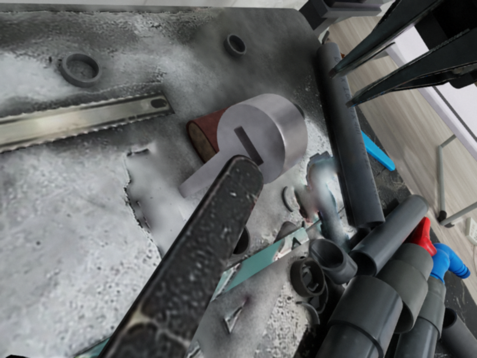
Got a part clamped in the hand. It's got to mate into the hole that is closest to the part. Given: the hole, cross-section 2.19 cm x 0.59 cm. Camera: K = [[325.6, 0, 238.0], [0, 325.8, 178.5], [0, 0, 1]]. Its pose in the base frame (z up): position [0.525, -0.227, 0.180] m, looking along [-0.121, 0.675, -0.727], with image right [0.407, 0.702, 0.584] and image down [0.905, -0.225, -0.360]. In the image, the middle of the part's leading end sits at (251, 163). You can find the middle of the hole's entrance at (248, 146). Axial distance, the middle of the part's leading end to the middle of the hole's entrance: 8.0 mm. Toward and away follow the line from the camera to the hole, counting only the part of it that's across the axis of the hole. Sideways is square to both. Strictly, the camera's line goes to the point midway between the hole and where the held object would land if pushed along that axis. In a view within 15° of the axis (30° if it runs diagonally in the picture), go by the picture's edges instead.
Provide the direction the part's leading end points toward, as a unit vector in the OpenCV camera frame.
[0.34, -0.59, 0.73]

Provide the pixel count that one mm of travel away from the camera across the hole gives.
1.5

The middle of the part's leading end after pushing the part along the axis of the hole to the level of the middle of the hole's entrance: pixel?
(261, 157)

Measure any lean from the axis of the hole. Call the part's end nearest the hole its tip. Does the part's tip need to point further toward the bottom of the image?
Yes

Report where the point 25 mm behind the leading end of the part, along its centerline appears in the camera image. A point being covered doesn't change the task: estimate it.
(232, 197)

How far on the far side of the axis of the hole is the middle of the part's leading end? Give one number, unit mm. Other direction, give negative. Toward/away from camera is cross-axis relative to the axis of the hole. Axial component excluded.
-3.6

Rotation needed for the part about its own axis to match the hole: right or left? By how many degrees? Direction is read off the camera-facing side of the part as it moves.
3 degrees right

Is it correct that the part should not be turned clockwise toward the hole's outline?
No

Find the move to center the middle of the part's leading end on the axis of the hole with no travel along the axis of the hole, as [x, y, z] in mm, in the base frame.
[-7.7, -1.5, -3.2]

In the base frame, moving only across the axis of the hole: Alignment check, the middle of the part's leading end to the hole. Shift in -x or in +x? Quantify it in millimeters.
7.7 mm -x

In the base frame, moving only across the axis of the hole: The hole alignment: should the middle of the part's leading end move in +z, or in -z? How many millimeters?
3.2 mm -z

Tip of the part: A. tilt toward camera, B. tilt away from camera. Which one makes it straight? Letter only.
A

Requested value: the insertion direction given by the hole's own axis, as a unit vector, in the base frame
[-0.19, 0.98, 0.00]

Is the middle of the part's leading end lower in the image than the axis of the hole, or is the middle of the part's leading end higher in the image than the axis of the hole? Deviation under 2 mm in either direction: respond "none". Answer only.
Lower

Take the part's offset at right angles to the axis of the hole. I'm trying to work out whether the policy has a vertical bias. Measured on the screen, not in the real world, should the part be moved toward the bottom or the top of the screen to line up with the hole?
Top

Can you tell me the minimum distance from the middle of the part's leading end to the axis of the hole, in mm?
8.4
